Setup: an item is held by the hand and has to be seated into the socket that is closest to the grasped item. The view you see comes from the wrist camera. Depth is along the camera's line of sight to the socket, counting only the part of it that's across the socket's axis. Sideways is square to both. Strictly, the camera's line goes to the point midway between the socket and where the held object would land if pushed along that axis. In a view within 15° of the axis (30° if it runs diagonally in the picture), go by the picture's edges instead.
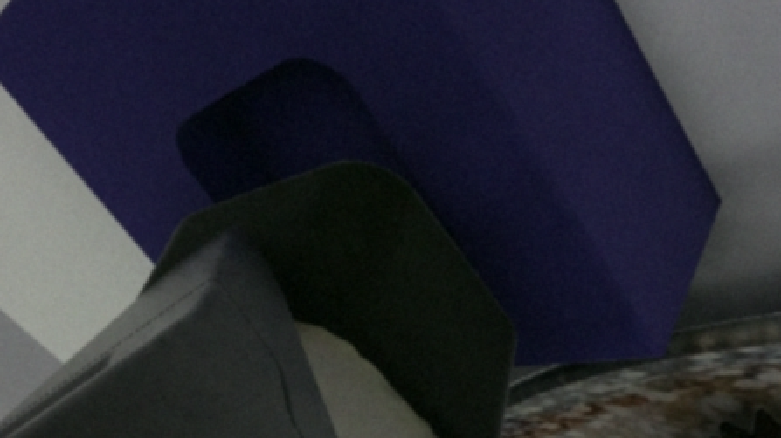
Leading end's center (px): (345, 283)
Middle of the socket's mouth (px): (315, 208)
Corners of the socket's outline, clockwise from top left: (159, 134), (321, 38), (496, 295), (310, 325)
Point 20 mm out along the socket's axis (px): (238, 295)
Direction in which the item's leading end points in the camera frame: [0.28, -0.73, 0.63]
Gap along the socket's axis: 9.1 mm
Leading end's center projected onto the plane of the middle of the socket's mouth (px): (376, 244)
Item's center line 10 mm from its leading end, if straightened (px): (308, 332)
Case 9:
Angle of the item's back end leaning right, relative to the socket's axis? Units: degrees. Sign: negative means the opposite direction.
+14
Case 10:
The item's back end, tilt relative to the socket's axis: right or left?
Right
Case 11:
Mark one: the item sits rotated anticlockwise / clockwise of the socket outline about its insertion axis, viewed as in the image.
clockwise
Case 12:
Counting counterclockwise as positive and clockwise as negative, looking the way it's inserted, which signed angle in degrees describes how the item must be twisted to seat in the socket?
6°
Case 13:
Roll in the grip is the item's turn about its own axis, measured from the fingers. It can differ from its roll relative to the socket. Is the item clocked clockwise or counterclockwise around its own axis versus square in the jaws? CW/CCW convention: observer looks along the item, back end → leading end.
Clockwise
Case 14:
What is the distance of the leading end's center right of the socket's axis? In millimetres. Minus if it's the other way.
+10.5
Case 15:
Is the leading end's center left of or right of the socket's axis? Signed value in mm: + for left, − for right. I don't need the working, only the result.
-10.5
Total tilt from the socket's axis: 15°
